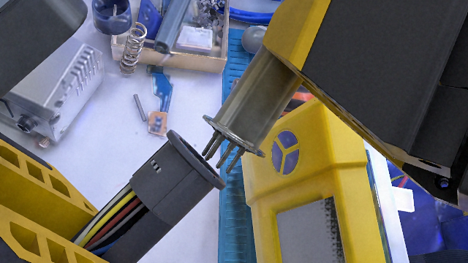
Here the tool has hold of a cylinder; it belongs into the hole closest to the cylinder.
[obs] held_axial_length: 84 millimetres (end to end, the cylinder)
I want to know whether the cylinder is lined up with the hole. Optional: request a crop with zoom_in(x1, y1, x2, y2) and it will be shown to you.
zoom_in(160, 70, 340, 250)
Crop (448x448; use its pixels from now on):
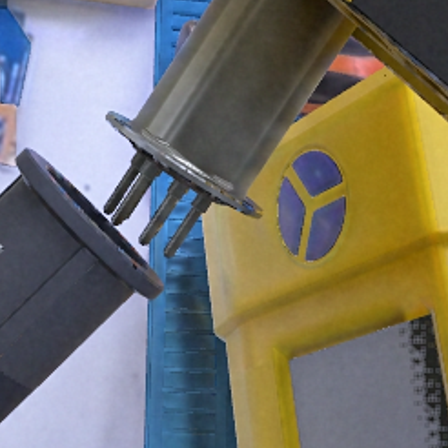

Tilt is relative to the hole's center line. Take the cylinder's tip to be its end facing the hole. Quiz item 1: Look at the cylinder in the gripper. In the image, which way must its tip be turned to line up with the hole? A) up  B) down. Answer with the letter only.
A

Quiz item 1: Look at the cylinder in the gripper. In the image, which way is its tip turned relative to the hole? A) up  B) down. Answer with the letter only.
B

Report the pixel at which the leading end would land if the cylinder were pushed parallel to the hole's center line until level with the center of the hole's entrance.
(127, 246)

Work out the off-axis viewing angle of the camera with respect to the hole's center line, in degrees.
86

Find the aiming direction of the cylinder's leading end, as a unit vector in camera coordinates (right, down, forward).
[-0.55, 0.83, 0.06]

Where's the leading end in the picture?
(138, 235)

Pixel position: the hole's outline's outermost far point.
(100, 215)

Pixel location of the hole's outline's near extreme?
(91, 219)

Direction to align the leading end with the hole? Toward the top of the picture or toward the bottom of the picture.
Up

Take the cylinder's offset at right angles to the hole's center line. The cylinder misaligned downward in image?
Yes

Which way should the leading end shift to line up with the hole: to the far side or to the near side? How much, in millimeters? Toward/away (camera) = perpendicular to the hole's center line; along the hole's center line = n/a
Hard to tell from this view: somewhere between 15 mm to the near side and 2 mm to the far side. A closer look or another angle would help.

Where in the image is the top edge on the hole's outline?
(47, 167)

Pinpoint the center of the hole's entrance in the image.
(96, 217)

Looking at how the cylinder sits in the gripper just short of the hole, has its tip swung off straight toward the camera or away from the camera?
Its tip has swung 6° away from the camera.

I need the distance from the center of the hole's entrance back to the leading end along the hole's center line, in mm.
2
